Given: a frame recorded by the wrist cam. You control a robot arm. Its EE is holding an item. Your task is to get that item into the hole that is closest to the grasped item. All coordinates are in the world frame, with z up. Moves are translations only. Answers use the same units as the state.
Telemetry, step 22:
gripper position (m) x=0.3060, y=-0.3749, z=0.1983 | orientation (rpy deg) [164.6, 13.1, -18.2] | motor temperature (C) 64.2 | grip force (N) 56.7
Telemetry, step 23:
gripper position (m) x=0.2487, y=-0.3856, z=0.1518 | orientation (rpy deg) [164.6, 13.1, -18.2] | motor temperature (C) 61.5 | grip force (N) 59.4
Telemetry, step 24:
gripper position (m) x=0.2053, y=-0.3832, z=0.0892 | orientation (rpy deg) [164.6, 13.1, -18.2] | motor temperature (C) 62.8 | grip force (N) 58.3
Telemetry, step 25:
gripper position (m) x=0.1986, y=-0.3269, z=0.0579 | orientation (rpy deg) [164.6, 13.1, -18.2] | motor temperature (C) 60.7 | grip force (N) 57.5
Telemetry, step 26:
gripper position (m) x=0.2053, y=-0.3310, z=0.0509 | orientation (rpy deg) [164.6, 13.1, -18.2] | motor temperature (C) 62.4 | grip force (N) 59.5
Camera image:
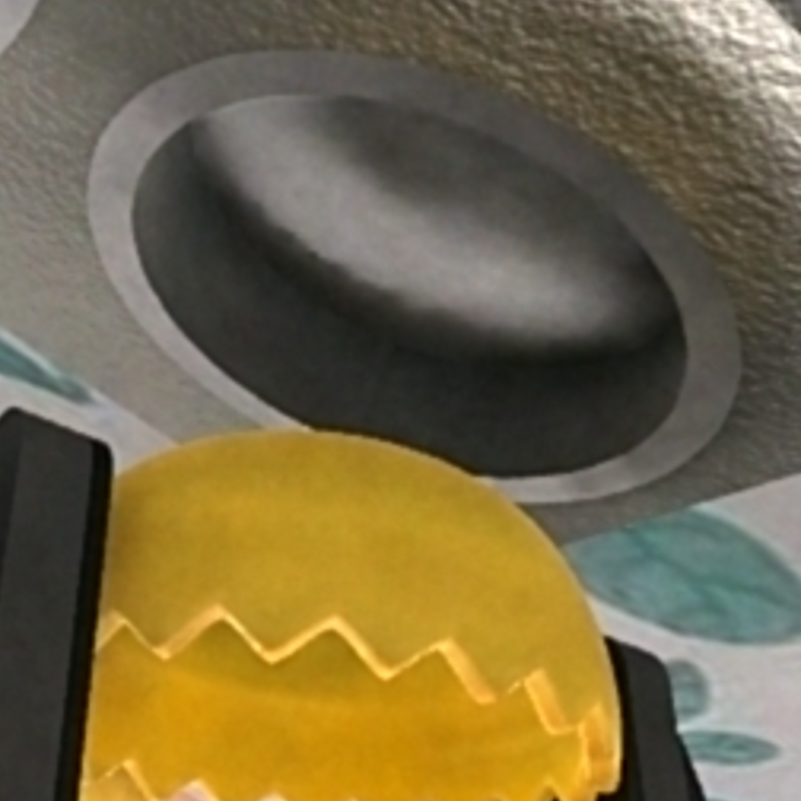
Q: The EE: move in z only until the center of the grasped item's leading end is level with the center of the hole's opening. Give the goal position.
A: x=0.2053, y=-0.3310, z=0.0353
